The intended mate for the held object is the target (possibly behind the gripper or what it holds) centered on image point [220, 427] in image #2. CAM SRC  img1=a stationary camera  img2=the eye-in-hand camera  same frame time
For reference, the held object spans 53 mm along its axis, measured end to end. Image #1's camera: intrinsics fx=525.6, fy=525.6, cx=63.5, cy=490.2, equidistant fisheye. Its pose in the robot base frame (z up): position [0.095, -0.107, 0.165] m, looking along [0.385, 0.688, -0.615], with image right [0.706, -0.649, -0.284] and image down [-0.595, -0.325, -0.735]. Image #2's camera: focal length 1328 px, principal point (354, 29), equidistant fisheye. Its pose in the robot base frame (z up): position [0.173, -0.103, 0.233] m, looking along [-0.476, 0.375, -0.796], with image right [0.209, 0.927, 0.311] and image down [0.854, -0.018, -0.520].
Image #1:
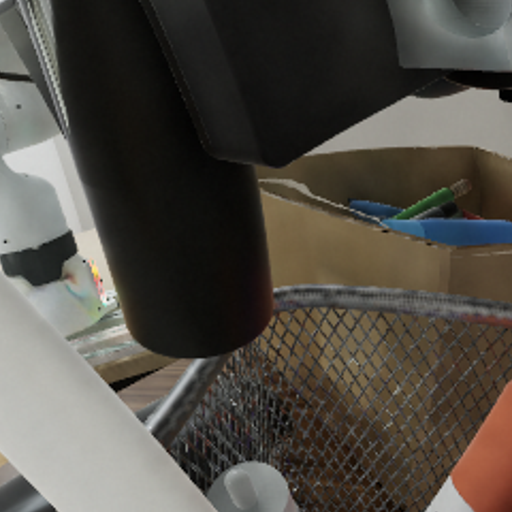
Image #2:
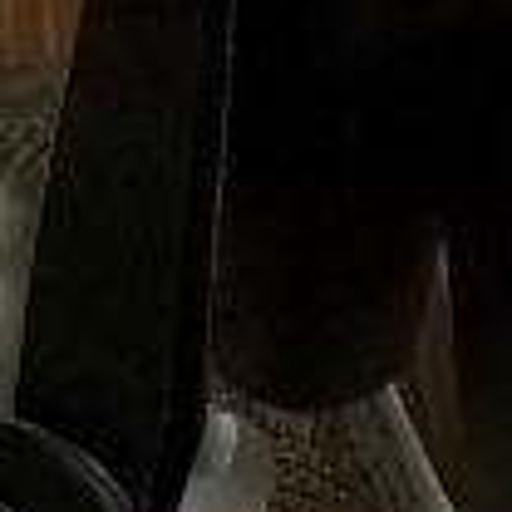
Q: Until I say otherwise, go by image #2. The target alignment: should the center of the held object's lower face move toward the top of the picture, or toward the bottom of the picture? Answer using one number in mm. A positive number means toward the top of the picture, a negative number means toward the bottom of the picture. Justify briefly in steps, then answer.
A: Leading end at (304, 306), target at (220, 427)
Gap along the axis ≈ 28.1 mm
Pushed straight on, it lands at (223, 405)
Its miss has a component of 22.9 px toward the top of the picture
Scale that way ≈ 9.88 px/mm
Offset = 22.9 / 9.88 = 2.3 mm
So: -2.3

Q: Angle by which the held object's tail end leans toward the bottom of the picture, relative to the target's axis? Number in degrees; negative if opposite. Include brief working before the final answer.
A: Leading end at (304, 306)
30 mm back along its center line: (342, 45)
If it were straight, that would be at (447, 130)
The difference has a component of 77.7 px toward the top of the picture
At about 14.51 px/mm, that's 77.7 / 14.51 = 5.4 mm
Its tail end leans asin(5.4 / 30) = 10° that way, so its leading end points toward the bottom of the picture
So: -10

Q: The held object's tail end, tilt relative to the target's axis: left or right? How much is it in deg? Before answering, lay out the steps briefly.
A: Leading end at (304, 306)
30 mm back along its center line: (342, 45)
If it were straight, that would be at (447, 130)
The difference has a component of 98.8 px left
At about 16.11 px/mm, that's 98.8 / 16.11 = 6.1 mm
Its tail end leans asin(6.1 / 30) = 12° that way, so its leading end points right
So: Left, 12°
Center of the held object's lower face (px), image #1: (199, 307)
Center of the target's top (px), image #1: (236, 473)
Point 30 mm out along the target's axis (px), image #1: (211, 287)
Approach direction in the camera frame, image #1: [0.28, 0.74, 0.62]
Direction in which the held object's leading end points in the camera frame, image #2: [-0.11, 0.68, 0.72]
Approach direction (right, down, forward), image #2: [-0.31, 0.52, 0.80]
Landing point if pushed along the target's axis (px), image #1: (225, 480)

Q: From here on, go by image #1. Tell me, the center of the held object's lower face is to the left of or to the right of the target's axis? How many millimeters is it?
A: Left, 1.9 mm

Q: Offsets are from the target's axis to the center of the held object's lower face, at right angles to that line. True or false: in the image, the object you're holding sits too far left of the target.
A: True
